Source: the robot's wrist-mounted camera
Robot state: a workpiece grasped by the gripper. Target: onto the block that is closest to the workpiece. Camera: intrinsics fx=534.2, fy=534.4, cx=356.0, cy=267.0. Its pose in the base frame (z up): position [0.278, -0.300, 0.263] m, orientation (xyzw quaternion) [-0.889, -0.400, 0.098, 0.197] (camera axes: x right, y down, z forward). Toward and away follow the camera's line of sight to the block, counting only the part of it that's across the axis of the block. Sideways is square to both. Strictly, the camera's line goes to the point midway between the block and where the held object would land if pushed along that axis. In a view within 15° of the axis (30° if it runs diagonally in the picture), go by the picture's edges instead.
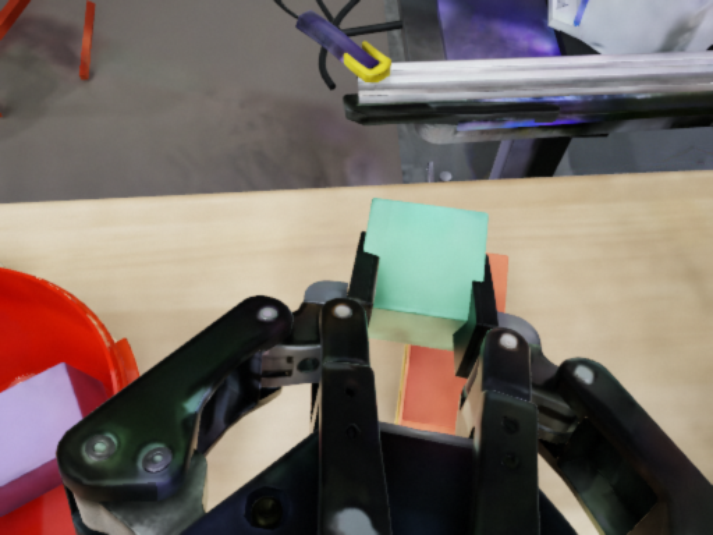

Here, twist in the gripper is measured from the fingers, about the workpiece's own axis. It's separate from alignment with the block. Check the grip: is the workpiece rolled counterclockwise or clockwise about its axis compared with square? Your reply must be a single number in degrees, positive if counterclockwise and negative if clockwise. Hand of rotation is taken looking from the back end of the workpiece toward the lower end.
1

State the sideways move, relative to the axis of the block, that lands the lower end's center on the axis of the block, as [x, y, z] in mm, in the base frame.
[17.7, 13.3, 0.0]

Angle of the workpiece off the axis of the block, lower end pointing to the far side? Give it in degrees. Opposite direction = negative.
3

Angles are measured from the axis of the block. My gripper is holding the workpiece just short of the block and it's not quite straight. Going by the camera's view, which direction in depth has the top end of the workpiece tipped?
Toward the camera

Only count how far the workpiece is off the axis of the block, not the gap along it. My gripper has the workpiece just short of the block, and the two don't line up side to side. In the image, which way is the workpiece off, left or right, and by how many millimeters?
Left, 21.9 mm

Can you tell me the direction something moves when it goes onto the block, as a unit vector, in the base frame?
[0.00, 0.00, -1.00]

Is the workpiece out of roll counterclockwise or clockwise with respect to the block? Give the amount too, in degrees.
Counterclockwise, 1°

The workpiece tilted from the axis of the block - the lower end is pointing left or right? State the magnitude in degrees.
Left, 3°

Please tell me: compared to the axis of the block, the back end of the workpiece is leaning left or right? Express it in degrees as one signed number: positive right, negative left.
3

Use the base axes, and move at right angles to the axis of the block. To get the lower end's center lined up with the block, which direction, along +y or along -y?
+y

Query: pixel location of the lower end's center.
[410, 296]

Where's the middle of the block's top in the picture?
[458, 331]

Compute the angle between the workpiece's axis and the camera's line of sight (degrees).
19°

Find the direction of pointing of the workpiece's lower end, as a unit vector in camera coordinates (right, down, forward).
[-0.01, 0.36, 0.93]

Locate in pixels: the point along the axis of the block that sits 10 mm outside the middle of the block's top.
[462, 323]

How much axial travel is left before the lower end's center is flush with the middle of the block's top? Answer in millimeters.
26.7 mm

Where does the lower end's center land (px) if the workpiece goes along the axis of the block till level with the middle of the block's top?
[405, 321]
